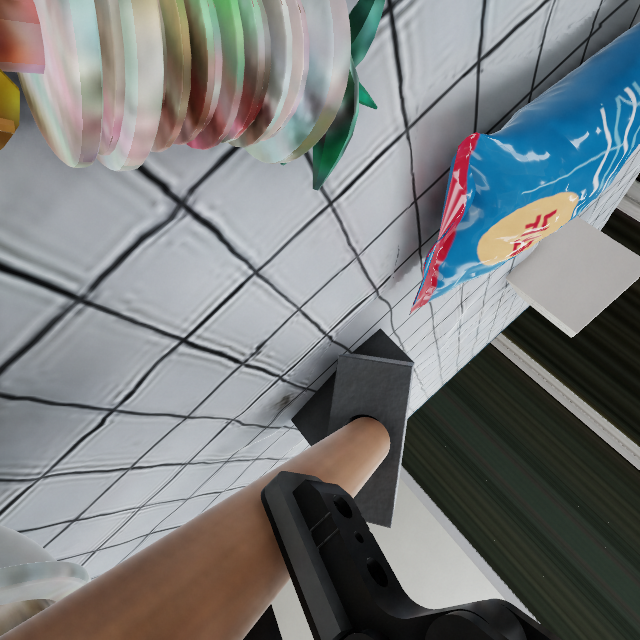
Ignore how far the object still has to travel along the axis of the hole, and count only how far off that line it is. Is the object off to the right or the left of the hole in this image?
The right
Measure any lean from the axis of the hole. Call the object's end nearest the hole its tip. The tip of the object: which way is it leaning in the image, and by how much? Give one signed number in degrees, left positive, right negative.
-5.8°
